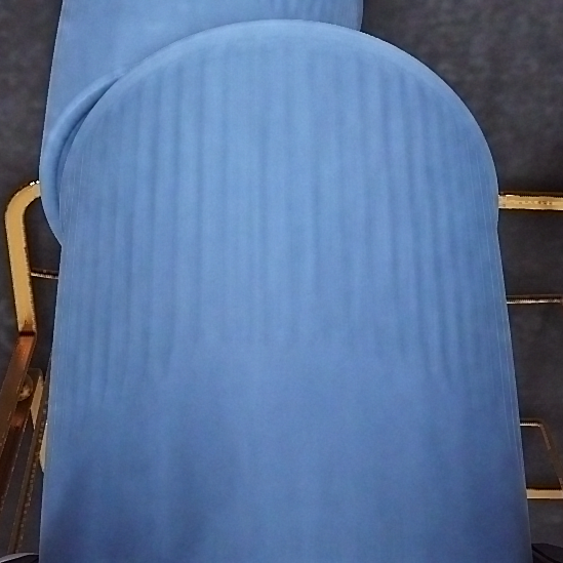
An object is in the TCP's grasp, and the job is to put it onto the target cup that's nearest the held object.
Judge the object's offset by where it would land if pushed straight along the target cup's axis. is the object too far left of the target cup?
no
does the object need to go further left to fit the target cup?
yes
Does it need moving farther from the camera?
No.
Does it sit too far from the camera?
Yes.
